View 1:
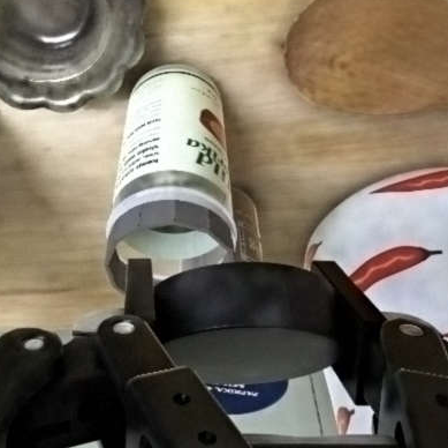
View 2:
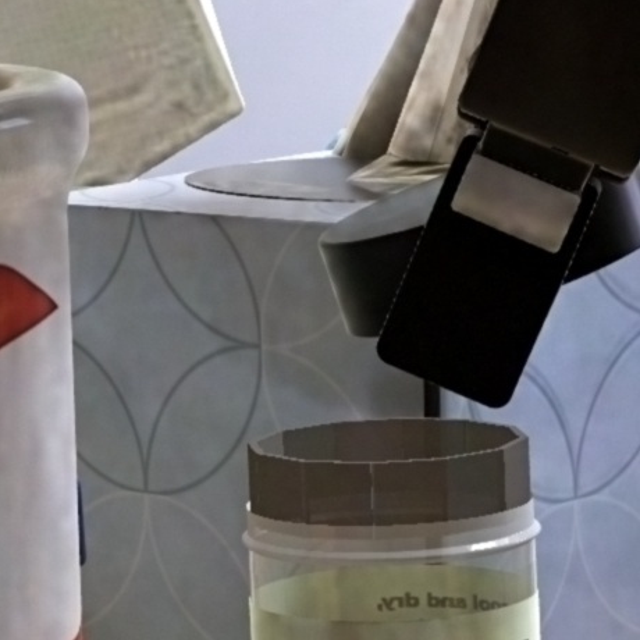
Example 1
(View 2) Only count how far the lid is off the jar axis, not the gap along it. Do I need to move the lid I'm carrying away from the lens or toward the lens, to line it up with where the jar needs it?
I need to move it away from the lens.

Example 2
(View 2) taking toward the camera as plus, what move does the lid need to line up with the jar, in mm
-19.8 mm

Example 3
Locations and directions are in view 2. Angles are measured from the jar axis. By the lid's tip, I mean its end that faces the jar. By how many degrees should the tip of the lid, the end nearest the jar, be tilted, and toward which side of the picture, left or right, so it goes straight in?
17° to the left

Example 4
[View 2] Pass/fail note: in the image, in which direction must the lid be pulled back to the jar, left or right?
Left

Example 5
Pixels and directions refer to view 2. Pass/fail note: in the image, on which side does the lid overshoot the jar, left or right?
Right

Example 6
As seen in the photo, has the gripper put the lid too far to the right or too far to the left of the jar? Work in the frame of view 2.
It has put it too far to the right.

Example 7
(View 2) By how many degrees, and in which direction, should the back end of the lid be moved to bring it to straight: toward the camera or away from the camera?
2°, away from the camera
